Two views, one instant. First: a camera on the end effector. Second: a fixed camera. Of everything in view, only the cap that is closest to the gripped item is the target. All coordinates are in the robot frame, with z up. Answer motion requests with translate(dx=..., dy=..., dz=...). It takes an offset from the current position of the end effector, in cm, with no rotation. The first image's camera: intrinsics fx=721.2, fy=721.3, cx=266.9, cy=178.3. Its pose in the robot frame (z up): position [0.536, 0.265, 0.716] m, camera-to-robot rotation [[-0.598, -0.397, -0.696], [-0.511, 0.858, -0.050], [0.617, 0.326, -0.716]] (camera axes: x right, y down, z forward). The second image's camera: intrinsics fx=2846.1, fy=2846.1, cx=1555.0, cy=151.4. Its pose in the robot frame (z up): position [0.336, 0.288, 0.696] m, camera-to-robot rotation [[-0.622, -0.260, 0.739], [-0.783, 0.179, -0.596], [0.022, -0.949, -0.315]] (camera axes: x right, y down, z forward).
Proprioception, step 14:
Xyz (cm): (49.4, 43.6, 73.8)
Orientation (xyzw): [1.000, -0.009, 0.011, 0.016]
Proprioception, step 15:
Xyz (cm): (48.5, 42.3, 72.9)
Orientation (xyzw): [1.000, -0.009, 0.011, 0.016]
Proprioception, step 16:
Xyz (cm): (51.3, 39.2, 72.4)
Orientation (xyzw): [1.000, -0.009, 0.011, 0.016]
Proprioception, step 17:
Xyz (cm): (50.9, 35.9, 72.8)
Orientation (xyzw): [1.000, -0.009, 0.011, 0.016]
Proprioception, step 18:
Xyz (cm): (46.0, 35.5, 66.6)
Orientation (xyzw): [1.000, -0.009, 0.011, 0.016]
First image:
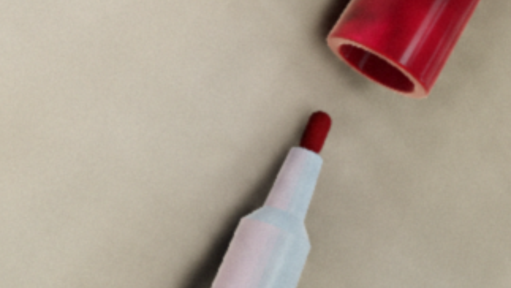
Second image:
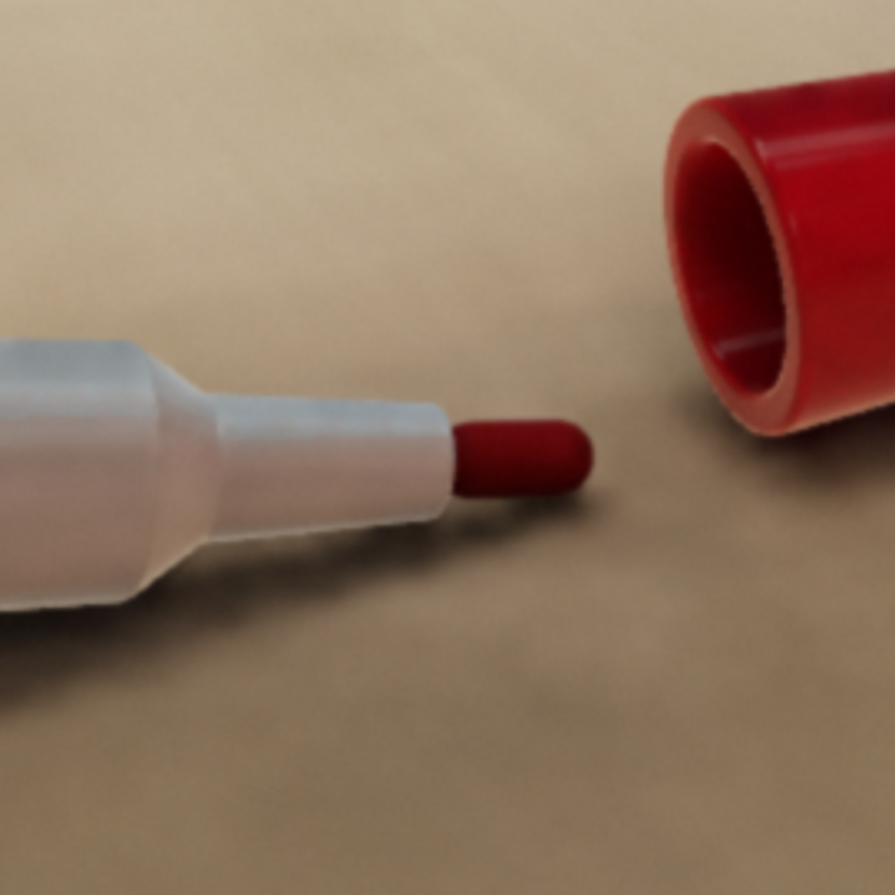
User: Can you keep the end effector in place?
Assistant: translate(dx=0.0, dy=0.0, dz=0.0)

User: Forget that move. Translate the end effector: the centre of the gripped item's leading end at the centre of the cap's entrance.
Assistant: translate(dx=0.2, dy=-0.8, dz=0.7)

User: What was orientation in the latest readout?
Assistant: [1.000, -0.009, 0.011, 0.016]

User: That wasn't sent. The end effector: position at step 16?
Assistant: (51.3, 39.2, 72.4)
